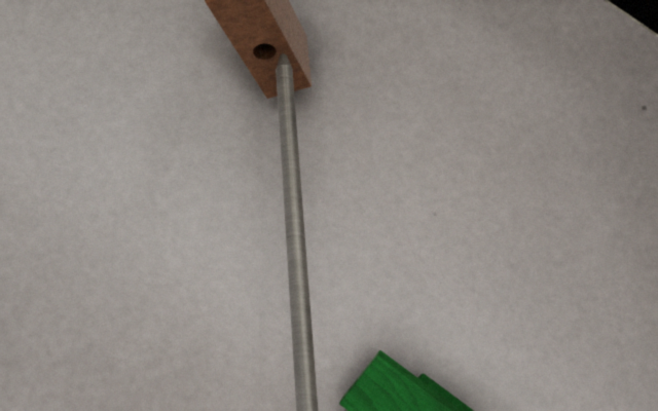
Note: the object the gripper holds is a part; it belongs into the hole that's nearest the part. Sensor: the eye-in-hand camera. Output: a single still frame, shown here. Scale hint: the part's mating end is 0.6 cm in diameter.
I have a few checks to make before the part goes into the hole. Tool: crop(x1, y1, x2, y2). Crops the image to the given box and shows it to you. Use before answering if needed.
crop(230, 20, 360, 150)
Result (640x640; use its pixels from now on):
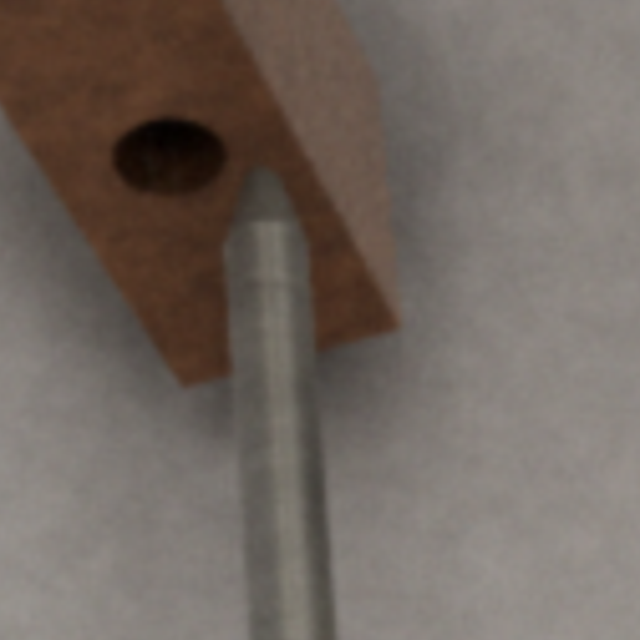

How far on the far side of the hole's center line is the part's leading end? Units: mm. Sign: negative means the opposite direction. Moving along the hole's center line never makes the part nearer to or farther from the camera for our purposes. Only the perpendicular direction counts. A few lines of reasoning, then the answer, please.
Leading end at (261, 177), hole at (169, 157)
Gap along the axis ≈ 4.0 mm
Pushed straight in, it lands at (258, 135)
Its miss has a component of 16.7 px nearer to the camera
Scale that way ≈ 9.13 px/mm
Offset = 16.7 / 9.13 = 1.8 mm
=> -1.8

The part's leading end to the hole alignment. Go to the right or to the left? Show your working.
Leading end at (261, 177), hole at (169, 157)
Gap along the axis ≈ 4.0 mm
Pushed straight in, it lands at (258, 135)
Its miss has a component of 89.9 px to the right
Scale that way ≈ 13.45 px/mm
Offset = 89.9 / 13.45 = 6.7 mm
=> left

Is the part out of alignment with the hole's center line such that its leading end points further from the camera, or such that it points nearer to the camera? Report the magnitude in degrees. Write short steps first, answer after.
If it were straight, the part would be seen about 48° from end-on
It's seen about 47° from end-on
Its back end leans 48 - 47 = 1° nearer to the camera, so its leading end points further from the camera
=> 1 deg further

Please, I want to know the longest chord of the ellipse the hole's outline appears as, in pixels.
114

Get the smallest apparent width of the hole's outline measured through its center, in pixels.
77

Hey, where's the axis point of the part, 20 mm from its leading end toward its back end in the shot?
(275, 386)

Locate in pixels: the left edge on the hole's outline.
(112, 160)

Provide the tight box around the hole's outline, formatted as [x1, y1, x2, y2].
[112, 118, 226, 195]

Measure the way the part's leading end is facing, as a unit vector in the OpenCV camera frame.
[-0.08, -0.85, 0.52]

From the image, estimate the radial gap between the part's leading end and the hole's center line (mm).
6.9
